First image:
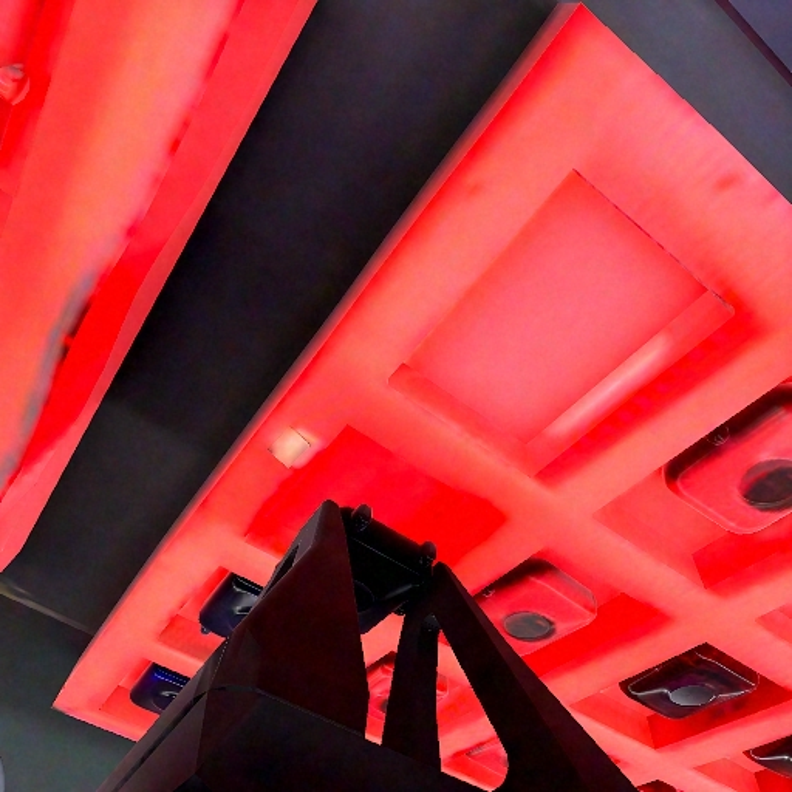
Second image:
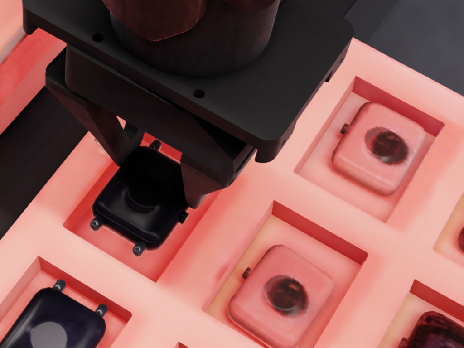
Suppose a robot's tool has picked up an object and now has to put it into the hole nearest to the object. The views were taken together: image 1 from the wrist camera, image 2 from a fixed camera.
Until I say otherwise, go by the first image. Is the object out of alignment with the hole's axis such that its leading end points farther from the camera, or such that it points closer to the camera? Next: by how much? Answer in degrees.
1° farther
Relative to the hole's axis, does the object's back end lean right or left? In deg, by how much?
1° right
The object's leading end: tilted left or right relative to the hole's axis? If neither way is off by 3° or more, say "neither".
neither
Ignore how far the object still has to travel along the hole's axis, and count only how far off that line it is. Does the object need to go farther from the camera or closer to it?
Closer to the camera, by 5.2 mm.
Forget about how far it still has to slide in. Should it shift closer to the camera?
Yes
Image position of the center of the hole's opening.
x=358, y=526
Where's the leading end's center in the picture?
x=351, y=563
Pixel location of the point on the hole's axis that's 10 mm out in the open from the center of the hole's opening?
x=353, y=553
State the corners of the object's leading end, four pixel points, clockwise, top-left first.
x=339, y=495, x=442, y=554, x=361, y=621, x=266, y=573
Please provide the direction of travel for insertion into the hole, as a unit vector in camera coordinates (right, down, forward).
[0.10, -0.56, 0.82]
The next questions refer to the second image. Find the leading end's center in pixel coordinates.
x=147, y=201
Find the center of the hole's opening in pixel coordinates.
x=148, y=200
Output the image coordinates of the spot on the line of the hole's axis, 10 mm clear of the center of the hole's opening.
x=148, y=190
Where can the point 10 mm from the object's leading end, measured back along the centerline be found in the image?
x=147, y=190
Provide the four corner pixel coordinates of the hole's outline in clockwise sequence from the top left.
x=142, y=123, x=232, y=176, x=155, y=284, x=61, y=226
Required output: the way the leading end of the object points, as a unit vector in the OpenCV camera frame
[-0.09, 0.48, 0.88]
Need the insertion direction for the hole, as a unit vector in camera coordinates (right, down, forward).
[-0.08, 0.46, 0.89]
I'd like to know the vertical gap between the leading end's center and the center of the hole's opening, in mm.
9.7
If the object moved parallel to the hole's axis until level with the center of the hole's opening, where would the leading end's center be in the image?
x=146, y=211
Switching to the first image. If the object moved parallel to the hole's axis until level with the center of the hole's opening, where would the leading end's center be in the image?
x=356, y=537
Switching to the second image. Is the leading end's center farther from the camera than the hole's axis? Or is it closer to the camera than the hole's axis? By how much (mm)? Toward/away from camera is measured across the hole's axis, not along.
5.2 mm closer
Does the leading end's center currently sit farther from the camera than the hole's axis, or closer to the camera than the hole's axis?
Closer
